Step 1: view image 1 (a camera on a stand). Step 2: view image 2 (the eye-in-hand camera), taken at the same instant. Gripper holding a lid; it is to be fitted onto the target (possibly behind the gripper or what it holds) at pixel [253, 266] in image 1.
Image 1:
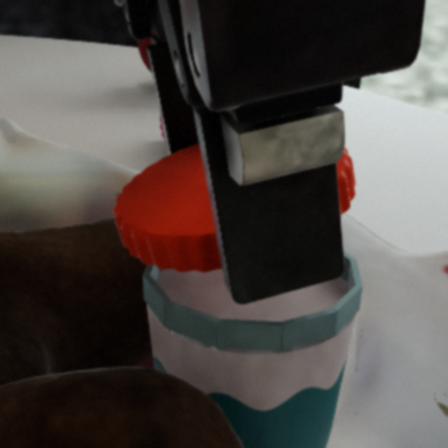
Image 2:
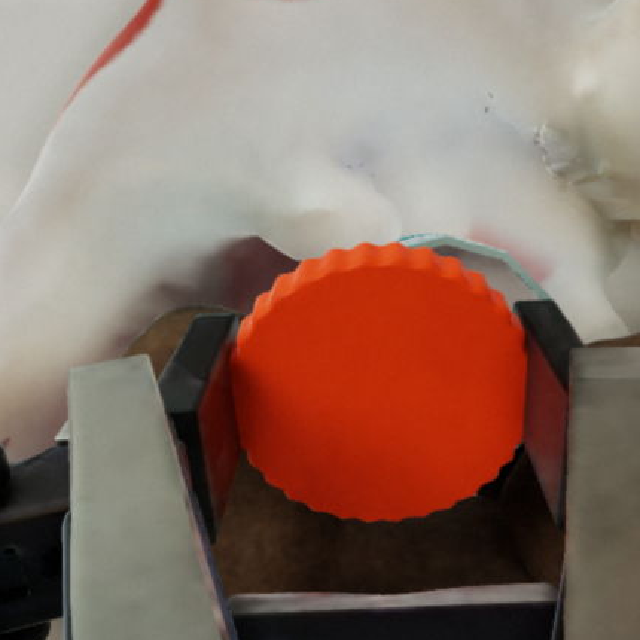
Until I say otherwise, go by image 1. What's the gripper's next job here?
Swing the lid's tail end 14.6 degrees to the right and 4.3 degrees away from the viewer, pivoting on its leading end. Shift the lid 4 mm to the right and 11 mm toward the viewer. Then push it straight on.

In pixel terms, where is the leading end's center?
(238, 207)

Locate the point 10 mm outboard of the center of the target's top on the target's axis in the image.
(255, 223)

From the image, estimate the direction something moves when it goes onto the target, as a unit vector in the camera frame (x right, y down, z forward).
[-0.05, 0.90, 0.43]

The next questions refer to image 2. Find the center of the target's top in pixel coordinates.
(442, 361)

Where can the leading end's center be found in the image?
(380, 379)

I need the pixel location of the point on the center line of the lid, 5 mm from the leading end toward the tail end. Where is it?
(381, 394)

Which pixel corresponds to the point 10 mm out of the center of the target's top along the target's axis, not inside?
(448, 375)

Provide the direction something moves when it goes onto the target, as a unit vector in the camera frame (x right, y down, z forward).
[-0.02, -0.20, 0.98]

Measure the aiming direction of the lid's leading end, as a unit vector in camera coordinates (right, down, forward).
[-0.02, -0.45, 0.89]

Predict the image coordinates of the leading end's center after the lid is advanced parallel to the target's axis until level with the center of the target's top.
(379, 366)

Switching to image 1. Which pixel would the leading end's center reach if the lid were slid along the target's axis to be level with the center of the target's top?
(237, 243)
